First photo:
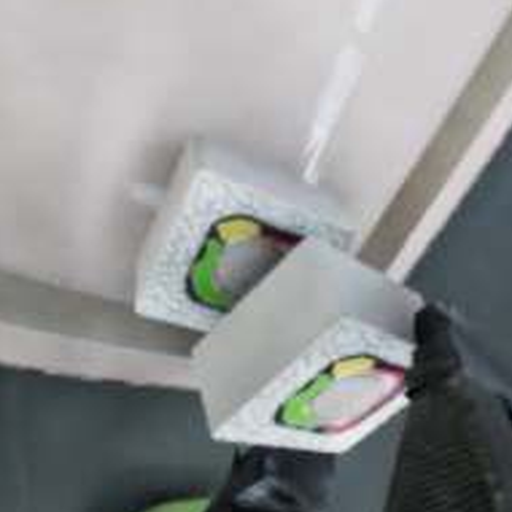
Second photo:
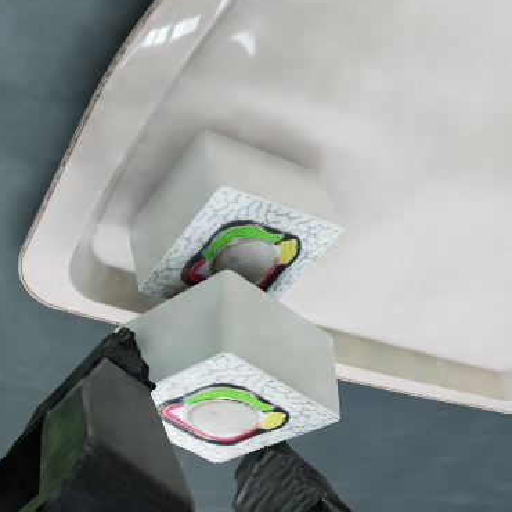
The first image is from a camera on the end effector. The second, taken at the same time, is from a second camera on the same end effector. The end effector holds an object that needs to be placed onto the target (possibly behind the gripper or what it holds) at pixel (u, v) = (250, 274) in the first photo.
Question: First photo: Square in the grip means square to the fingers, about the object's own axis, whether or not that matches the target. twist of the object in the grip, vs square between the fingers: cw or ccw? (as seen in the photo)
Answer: cw

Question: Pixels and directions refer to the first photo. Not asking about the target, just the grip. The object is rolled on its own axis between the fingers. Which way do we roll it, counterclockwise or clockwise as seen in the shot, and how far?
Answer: Counterclockwise, 4.7°

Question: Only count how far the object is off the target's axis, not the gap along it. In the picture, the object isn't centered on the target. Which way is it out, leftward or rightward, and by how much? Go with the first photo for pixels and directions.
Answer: Rightward, 10.0 mm

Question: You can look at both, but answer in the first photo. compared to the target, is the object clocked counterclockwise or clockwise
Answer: clockwise

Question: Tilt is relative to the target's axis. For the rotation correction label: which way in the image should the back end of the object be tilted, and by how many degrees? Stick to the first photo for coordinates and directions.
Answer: Left, 2.9°

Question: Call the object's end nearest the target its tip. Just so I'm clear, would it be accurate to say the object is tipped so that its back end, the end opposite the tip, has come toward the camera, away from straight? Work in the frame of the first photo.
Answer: No

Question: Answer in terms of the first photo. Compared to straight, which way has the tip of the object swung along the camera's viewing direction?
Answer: Toward the camera

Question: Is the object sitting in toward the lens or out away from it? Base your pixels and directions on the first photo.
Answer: out
